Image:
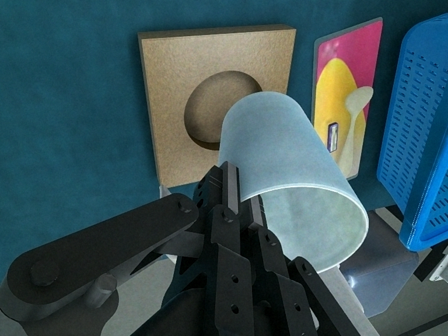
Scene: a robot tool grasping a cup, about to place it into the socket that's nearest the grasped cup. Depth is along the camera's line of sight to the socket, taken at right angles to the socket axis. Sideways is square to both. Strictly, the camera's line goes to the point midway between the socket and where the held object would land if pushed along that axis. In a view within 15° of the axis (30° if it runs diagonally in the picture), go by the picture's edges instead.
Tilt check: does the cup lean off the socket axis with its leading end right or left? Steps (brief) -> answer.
Leading end at (263, 128)
50 mm back along its center line: (272, 171)
If it were straight, that would be at (298, 164)
The difference has a component of 23.8 px left
At about 1.58 px/mm, that's 23.8 / 1.58 = 15.1 mm
Its back end leans asin(15.1 / 50) = 18° that way, so its leading end points right
So: Right
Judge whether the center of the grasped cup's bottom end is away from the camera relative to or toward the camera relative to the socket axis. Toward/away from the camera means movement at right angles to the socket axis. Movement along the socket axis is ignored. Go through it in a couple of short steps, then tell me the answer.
Leading end at (263, 128), socket at (226, 113)
Gap along the axis ≈ 30.4 mm
Pushed straight in, it lands at (246, 111)
Its miss has a component of 12.4 px away from the camera
Scale that way ≈ 1.0 px/mm
Offset = 12.4 / 1.0 = 12.4 mm
So: Away
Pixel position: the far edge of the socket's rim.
(248, 137)
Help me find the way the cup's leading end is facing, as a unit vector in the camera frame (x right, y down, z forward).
[-0.02, -0.66, 0.76]
